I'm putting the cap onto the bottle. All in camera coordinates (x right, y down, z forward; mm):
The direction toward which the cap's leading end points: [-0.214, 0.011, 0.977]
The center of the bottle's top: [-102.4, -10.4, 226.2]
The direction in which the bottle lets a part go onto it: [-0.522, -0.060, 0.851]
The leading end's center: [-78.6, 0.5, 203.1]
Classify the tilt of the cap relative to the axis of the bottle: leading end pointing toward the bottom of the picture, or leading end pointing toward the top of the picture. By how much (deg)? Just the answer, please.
5° down
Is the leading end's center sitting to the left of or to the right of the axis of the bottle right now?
Right
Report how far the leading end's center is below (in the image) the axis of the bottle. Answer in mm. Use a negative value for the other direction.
+9.3
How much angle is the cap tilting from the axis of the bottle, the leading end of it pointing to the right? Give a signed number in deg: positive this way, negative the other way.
+19
